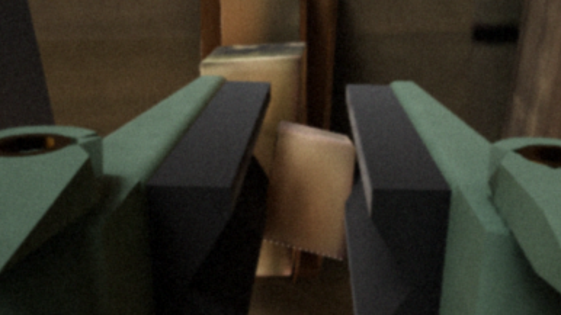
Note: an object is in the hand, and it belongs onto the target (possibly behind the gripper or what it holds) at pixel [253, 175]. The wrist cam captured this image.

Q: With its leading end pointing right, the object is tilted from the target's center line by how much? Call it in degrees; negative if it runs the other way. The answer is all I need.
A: 0
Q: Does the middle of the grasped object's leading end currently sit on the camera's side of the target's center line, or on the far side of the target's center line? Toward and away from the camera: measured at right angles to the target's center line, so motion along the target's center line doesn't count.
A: camera's side
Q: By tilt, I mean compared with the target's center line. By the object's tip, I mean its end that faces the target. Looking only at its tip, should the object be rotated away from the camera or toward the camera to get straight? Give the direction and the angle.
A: Toward the camera, 14°
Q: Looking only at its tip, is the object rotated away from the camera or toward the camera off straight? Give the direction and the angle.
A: Away from the camera, 14°
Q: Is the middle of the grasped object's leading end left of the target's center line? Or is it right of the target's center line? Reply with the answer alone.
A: right
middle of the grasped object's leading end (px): (309, 180)
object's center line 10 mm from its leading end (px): (309, 192)
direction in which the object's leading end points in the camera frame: [-0.07, -0.15, 0.99]
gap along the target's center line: 4 mm
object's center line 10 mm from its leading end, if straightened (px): (305, 204)
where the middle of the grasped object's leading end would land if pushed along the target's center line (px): (311, 171)
